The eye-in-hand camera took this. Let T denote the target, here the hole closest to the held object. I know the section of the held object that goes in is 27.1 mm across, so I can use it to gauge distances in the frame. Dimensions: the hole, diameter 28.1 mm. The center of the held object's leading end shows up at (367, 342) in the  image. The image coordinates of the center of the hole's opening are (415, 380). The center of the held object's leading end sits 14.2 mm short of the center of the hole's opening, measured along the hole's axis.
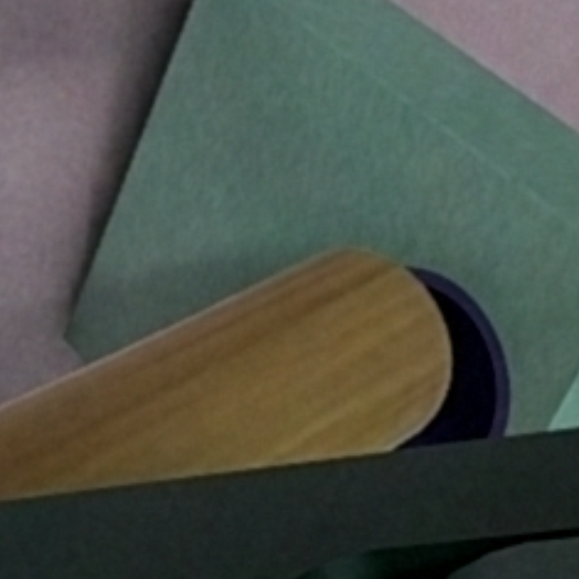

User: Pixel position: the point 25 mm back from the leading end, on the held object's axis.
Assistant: (264, 401)
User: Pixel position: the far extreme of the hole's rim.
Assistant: (344, 396)
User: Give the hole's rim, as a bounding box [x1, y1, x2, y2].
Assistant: [341, 282, 496, 477]
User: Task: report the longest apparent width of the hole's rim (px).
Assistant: 198
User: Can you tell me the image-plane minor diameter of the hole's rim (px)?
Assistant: 151
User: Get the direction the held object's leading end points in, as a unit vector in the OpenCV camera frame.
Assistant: [0.52, -0.18, 0.84]
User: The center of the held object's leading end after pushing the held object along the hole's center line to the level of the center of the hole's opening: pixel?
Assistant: (430, 327)
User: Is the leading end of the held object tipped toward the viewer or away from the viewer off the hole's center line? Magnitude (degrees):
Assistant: 7° away
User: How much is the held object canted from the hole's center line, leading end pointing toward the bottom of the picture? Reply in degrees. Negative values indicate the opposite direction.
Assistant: -10
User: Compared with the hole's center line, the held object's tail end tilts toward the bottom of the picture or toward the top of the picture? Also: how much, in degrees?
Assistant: 10° down
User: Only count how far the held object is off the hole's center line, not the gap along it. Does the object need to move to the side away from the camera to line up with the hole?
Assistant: Yes
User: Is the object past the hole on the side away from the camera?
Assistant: No
